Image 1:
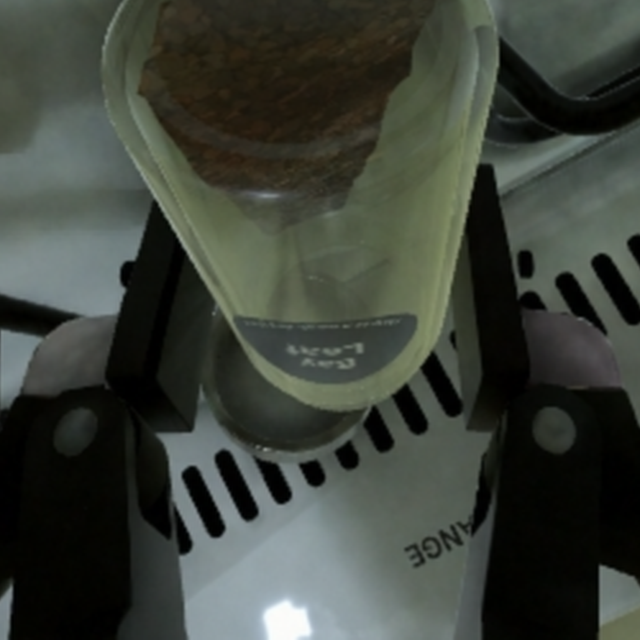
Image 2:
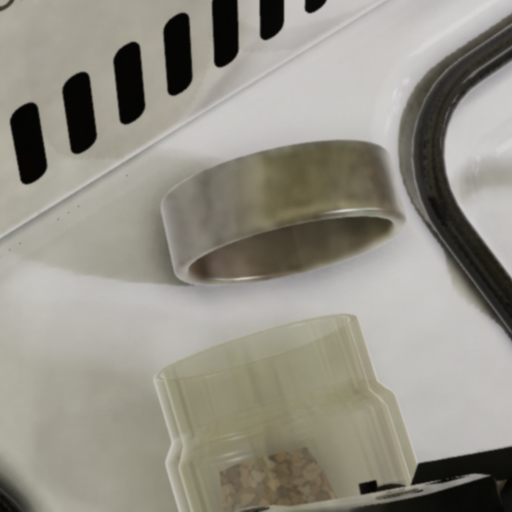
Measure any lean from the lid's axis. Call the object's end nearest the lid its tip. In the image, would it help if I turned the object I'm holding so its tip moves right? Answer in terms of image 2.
Yes
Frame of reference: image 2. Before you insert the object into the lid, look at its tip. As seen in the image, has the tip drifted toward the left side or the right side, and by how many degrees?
The left side, 4 degrees
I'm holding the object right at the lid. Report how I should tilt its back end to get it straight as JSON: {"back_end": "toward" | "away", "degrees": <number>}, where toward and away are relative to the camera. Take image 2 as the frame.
{"back_end": "toward", "degrees": 3}
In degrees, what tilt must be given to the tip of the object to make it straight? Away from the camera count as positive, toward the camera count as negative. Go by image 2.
+3°
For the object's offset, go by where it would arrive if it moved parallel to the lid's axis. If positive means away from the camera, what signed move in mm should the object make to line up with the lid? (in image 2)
+6 mm
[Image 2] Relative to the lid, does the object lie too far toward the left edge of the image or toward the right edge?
It lies too far toward the left edge.
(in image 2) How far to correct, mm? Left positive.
-10 mm
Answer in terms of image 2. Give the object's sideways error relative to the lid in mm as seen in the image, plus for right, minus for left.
-10 mm
